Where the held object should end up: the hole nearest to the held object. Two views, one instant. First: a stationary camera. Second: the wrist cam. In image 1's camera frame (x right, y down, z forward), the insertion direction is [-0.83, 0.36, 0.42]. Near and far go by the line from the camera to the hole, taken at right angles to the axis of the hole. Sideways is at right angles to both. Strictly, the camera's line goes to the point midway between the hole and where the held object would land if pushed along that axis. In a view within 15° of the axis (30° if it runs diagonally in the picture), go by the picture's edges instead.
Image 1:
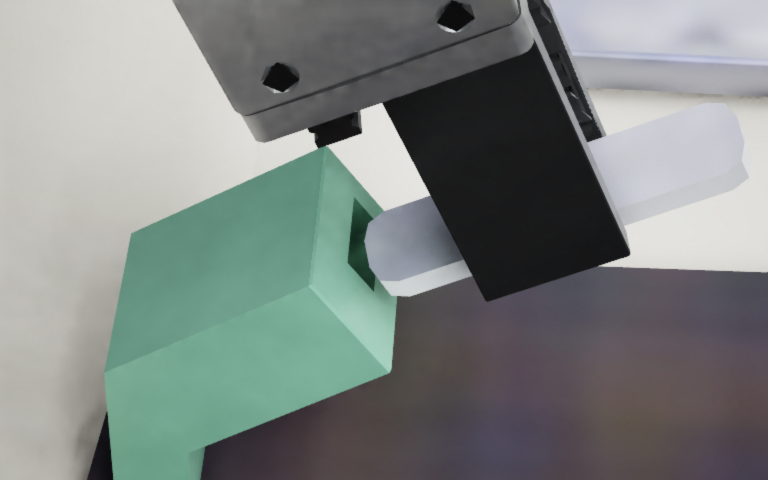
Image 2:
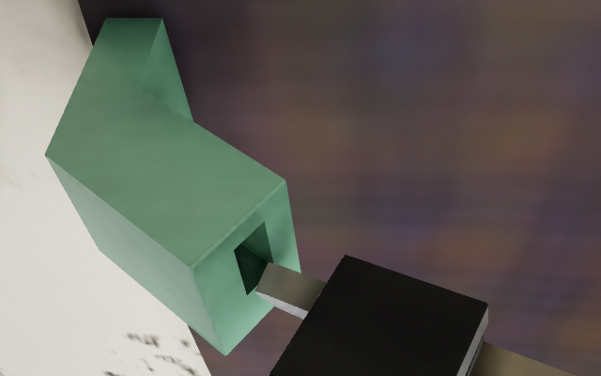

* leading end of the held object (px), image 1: (372, 261)
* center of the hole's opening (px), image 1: (363, 244)
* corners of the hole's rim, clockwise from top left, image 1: (354, 196), (379, 225), (373, 292), (347, 262)
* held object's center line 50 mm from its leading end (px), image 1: (617, 180)
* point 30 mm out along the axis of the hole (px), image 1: (494, 188)
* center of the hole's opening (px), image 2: (255, 259)
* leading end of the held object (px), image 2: (267, 283)
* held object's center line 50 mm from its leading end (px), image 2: (485, 368)
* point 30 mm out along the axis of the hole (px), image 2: (364, 338)
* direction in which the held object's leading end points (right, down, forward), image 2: [-0.85, -0.26, 0.46]
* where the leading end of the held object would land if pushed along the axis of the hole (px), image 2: (258, 276)
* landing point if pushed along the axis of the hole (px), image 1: (360, 266)
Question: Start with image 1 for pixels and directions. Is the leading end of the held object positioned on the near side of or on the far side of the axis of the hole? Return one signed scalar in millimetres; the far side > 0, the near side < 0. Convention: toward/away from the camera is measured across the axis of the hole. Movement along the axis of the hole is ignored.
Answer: -5
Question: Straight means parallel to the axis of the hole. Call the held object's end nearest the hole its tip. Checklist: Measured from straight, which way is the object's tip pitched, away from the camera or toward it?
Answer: The tip is pitched 13° toward the camera.
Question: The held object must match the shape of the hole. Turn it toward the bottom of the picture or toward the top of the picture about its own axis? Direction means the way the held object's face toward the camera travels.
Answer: up
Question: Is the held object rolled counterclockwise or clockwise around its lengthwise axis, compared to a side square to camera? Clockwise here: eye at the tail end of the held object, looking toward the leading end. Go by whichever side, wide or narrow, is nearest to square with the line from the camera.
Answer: clockwise
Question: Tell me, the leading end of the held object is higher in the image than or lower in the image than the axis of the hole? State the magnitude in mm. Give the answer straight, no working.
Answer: lower, 4 mm
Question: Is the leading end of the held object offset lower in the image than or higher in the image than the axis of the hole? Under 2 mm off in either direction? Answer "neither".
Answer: lower
